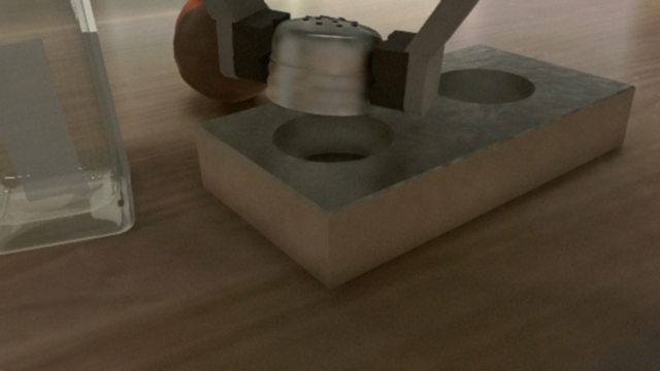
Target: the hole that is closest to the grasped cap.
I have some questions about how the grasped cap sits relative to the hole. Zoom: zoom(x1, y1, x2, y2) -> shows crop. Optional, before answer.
zoom(160, 0, 420, 260)
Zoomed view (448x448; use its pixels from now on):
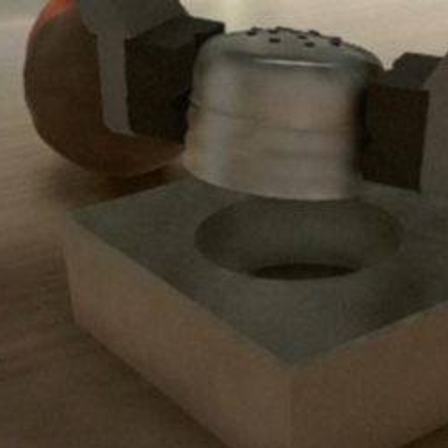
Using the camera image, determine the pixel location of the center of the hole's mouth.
(298, 232)
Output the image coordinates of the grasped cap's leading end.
(281, 169)
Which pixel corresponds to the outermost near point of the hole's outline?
(301, 280)
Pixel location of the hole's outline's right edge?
(403, 229)
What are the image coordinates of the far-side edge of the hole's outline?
(297, 193)
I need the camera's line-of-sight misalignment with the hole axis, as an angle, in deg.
66°
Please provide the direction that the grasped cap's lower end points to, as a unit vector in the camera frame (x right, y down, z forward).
[-0.10, 0.91, 0.39]
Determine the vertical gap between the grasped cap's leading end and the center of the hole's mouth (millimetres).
6.0 mm
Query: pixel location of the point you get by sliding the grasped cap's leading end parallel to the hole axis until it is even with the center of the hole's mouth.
(282, 203)
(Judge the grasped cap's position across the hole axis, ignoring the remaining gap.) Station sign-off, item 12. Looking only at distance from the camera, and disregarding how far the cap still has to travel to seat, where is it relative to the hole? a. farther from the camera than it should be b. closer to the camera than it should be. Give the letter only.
a
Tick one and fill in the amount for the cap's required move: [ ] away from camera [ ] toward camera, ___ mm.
Toward camera, 12.4 mm
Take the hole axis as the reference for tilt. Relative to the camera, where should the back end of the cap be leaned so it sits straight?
Toward the camera
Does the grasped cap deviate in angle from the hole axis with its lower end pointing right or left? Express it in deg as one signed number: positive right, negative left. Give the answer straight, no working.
-7
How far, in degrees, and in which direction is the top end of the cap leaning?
7° to the right
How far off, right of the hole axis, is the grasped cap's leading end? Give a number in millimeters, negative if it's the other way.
-2.6
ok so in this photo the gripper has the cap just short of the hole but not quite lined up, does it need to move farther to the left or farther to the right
farther to the right
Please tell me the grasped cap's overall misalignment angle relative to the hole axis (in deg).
9°
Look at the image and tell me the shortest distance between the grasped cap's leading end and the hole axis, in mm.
12.7 mm
